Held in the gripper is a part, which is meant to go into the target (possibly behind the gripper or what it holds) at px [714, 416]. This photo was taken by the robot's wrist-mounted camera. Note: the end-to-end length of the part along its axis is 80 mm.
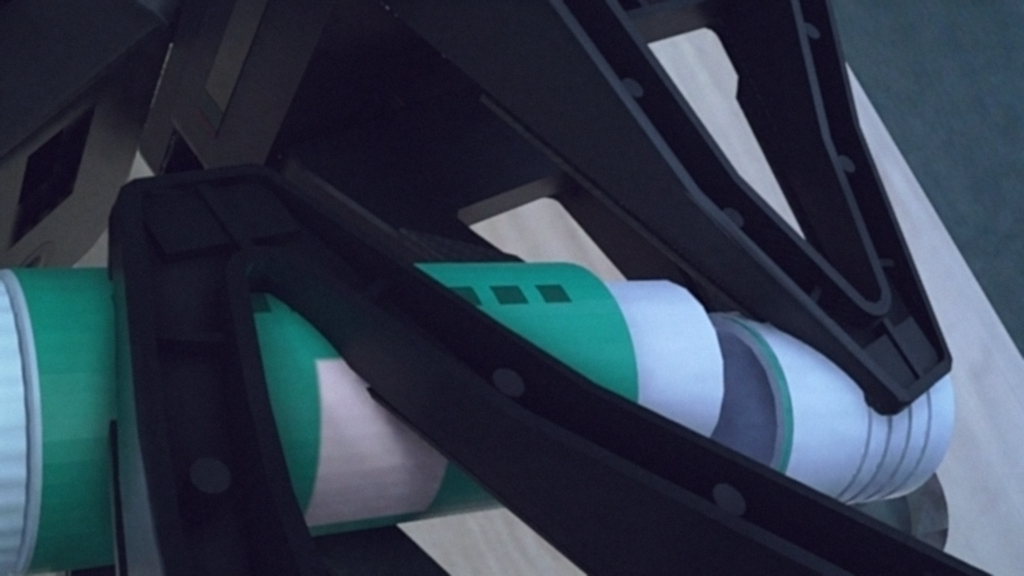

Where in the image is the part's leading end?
[660, 372]

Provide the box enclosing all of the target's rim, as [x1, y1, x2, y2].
[658, 328, 776, 505]

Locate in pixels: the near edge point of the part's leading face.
[723, 366]

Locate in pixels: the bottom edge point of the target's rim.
[721, 506]

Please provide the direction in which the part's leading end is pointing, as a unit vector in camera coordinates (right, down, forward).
[0.84, -0.02, 0.54]

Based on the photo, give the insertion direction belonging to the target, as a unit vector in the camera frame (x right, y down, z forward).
[0.85, -0.01, 0.53]

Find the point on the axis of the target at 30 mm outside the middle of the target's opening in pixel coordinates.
[501, 433]

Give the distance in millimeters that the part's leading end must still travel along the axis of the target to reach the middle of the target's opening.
15.1 mm

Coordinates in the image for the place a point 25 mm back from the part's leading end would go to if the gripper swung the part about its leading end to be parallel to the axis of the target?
[457, 384]

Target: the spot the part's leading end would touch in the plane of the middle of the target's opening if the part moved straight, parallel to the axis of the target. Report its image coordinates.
[763, 366]

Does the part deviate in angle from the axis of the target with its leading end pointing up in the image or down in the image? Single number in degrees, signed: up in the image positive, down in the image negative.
1

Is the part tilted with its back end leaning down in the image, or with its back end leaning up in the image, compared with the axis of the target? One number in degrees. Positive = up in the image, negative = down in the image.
-1

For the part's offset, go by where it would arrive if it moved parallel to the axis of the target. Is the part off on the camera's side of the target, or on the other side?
the camera's side

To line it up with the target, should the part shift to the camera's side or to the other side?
the other side

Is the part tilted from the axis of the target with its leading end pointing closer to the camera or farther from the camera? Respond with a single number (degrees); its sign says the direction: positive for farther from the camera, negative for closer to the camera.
1
